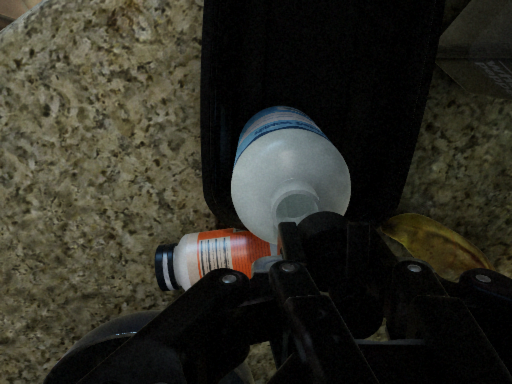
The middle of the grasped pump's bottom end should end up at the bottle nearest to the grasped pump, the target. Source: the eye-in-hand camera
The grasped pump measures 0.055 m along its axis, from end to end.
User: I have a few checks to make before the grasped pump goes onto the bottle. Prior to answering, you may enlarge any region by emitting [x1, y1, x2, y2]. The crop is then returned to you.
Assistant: [220, 150, 440, 370]
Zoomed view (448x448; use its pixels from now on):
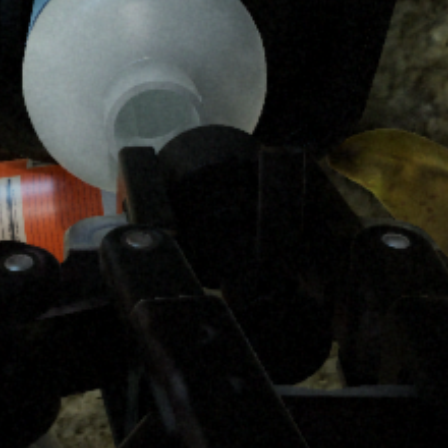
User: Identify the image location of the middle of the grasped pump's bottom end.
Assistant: (211, 185)
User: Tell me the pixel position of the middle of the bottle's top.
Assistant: (157, 130)
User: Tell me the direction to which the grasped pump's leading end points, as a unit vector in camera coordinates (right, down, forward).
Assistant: [-0.02, -0.30, 0.95]
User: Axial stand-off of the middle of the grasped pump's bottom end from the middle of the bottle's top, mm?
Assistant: 19.1 mm
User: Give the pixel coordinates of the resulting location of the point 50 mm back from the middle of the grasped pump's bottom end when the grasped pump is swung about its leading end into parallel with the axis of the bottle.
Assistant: (266, 329)
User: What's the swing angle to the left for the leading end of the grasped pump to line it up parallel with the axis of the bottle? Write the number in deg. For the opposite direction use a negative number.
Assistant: -1
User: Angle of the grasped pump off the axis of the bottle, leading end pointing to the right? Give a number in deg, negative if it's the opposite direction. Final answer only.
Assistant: -1
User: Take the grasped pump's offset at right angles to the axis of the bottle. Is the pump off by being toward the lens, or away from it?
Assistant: Away from the lens, 7.7 mm.
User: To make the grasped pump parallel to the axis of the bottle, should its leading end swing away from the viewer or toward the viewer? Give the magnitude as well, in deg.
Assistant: toward, 1°
